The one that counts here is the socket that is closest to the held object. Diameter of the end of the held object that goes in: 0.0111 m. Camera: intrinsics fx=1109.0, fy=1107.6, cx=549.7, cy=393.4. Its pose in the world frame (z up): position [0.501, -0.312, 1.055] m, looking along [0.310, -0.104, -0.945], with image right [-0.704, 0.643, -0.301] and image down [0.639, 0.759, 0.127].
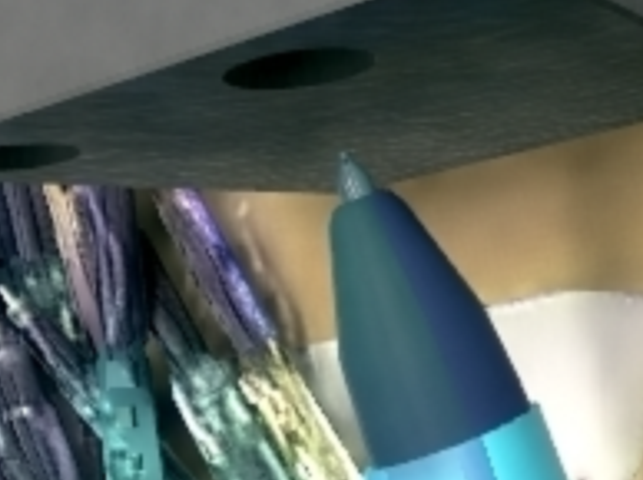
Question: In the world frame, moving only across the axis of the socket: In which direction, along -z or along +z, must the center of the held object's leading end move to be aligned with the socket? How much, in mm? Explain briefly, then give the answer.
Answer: Move right ≈ -2.6 mm, along [-0.75, 0.47, -0.46]
Move to the far side ≈ -6.7 mm, along [0.39, -0.25, -0.89]
z: -2.6 × -0.46 + -6.7 × -0.89 = 7.2 mm
=> +z, 7.2 mm
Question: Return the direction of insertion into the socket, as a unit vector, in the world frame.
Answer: [-0.53, -0.85, 0.00]
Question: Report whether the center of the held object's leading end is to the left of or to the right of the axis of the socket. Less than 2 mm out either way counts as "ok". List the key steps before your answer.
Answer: Leading end at (343, 153), socket at (300, 69)
Gap along the axis ≈ 7.3 mm
Pushed straight in, it lands at (330, 82)
Its miss has a component of 26.5 px right
Scale that way ≈ 10.23 px/mm
Offset = 26.5 / 10.23 = 2.6 mm
=> right
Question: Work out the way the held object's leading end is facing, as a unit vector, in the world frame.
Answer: [-0.40, -0.91, 0.08]
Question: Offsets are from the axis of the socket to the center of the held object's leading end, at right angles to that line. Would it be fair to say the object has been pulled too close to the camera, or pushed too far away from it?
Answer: pushed
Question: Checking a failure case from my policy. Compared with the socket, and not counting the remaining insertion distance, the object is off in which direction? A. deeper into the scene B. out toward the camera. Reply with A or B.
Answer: A
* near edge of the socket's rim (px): (296, 50)
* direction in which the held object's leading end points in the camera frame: [-0.33, -0.94, -0.11]
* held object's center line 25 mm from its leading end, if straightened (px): (387, 391)
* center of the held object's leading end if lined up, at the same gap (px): (315, 145)
